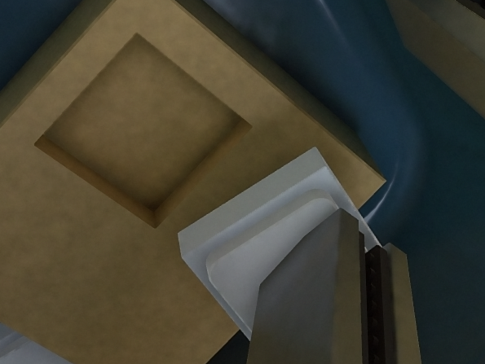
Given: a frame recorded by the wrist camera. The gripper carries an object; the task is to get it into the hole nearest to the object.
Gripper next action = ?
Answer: Twist the object 15° counterclockwise, as seen from its rear end. Shift the object 23 mm left and 17 mm toward the camera. Then guide it straight in.
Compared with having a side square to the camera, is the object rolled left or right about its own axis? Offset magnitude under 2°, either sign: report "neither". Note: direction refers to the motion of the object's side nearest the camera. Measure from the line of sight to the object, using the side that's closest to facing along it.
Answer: Left
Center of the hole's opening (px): [146, 135]
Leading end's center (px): [287, 246]
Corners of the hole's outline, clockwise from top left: [136, 31], [253, 126], [155, 229], [33, 144]
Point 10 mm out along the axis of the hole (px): [148, 153]
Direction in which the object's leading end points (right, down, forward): [-0.27, -0.40, 0.87]
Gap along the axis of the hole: 32 mm
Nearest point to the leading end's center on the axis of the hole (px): [153, 201]
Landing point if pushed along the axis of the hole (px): [263, 177]
